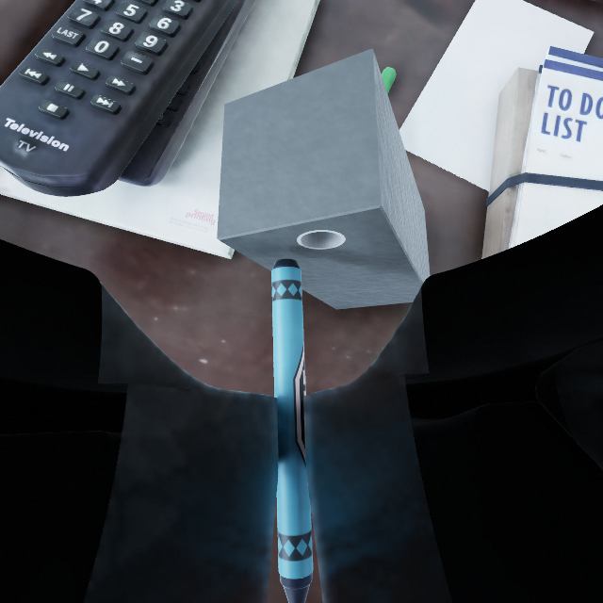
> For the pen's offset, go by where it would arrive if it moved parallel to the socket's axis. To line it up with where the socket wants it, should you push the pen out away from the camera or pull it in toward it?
Pull in
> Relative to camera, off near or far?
Far
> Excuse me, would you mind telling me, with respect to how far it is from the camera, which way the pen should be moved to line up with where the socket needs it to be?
Nearer the camera
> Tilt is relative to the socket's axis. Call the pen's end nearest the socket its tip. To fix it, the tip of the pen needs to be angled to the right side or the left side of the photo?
It needs to be angled to the right side.
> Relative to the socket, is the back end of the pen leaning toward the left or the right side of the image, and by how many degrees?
Toward the right side, 2 degrees
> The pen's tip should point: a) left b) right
b
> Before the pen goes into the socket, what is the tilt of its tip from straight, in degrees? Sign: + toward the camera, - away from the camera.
+2°
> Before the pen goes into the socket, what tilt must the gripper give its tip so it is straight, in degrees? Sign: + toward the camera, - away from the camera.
-2°
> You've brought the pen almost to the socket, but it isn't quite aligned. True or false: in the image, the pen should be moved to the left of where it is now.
False
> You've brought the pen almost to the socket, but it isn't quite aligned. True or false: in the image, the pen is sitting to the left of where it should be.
True
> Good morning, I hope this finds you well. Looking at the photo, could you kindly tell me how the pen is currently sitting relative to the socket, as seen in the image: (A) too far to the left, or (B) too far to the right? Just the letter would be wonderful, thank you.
A
